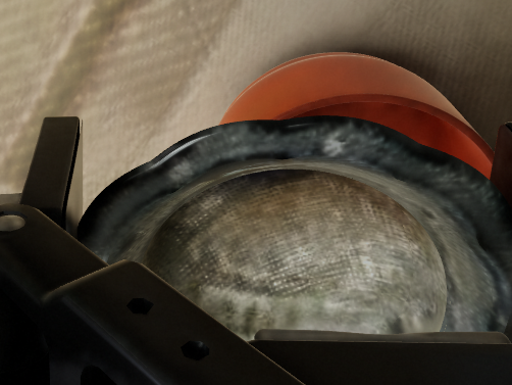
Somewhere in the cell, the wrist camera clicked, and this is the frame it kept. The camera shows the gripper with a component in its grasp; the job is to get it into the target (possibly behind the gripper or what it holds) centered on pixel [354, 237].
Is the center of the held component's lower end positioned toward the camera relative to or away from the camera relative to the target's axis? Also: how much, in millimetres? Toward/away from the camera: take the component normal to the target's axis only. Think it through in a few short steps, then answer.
Leading end at x=280, y=258, target at x=354, y=237
Gap along the axis ≈ 19.7 mm
Pushed straight in, it lands at x=272, y=211
Its miss has a component of 43.1 px toward the camera
Scale that way ≈ 3.59 px/mm
Offset = 43.1 / 3.59 = 12.0 mm
Answer: toward, 12.0 mm
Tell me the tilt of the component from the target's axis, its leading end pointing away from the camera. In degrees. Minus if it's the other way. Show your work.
If it were straight, the component would be seen about 35° from end-on
It's seen about 34° from end-on
Its rear end leans 35 - 34 = 1° toward the camera, so its leading end points away from the camera
Answer: 1
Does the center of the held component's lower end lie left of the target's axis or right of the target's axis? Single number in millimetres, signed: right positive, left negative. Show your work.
Leading end at x=280, y=258, target at x=354, y=237
Gap along the axis ≈ 19.7 mm
Pushed straight in, it lands at x=272, y=211
Its miss has a component of 73.1 px left
Scale that way ≈ 4.25 px/mm
Offset = 73.1 / 4.25 = 17.2 mm
Answer: -17.2
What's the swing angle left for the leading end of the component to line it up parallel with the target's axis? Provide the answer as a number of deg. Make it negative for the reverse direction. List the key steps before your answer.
Leading end at x=280, y=258
20 mm back along its center line: x=289, y=317
If it were straight, that would be at x=290, y=317
The difference has a component of 1.2 px left
At about 5.2 px/mm, that's 1.2 / 5.2 = 0.2 mm
Its rear end leans asin(0.2 / 20) = 1° that way, so its leading end points right
Answer: 1
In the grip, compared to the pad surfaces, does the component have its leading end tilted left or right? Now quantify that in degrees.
right, 4 deg
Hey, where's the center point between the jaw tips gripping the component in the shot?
x=276, y=141
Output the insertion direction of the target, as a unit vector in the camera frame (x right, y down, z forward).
[0.08, -0.38, 0.92]
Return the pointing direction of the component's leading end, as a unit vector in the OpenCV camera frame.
[0.10, -0.38, 0.92]
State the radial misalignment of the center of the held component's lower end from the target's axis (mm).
21.0 mm
